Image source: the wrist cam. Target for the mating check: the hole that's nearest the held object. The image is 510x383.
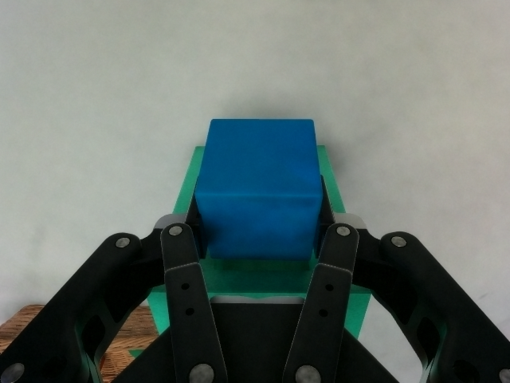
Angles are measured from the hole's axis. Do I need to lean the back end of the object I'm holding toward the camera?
No.

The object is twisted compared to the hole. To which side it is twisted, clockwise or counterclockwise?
Clockwise

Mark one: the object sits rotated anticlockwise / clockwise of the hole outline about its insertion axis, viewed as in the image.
clockwise

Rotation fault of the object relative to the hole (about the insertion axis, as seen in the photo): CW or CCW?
CW

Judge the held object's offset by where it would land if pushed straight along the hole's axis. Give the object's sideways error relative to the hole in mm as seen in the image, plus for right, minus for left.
-2 mm
